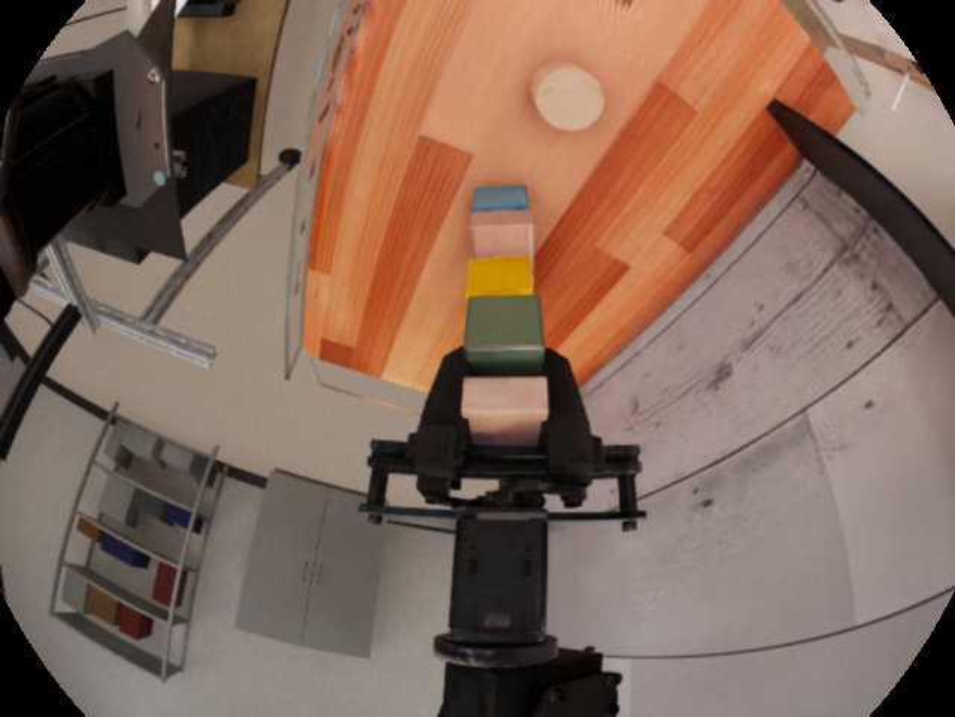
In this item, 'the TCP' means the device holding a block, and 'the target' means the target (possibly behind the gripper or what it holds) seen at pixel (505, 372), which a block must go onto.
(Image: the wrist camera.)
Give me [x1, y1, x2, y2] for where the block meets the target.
[420, 320, 570, 470]
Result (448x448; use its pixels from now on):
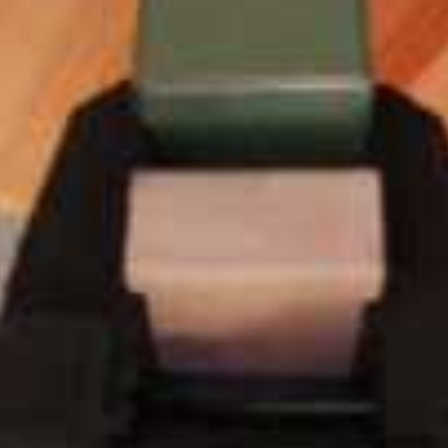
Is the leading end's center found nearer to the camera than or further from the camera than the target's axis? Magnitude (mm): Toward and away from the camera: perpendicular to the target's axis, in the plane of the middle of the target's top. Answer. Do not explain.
further, 4.7 mm
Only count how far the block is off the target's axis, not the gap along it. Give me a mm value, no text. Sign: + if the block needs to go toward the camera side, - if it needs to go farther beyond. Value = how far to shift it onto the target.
4.7
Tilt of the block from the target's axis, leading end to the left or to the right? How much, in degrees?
0°
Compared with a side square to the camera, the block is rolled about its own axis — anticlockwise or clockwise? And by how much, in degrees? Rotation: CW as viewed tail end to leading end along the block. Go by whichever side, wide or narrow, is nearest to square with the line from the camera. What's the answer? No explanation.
anticlockwise, 2°
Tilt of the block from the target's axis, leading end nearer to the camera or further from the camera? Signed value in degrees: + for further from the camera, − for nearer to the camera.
-1
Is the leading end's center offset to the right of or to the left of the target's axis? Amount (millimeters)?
right, 0.3 mm
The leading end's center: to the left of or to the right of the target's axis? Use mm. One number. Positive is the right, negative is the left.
0.3
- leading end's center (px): (257, 230)
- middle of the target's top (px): (256, 156)
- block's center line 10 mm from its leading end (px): (256, 298)
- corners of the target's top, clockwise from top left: (128, 86), (375, 81), (366, 216), (155, 219)
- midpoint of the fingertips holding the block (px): (260, 129)
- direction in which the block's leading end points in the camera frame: [0.06, -0.79, 0.60]
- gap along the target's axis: 8.5 mm
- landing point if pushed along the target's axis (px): (258, 177)
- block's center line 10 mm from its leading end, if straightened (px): (256, 297)
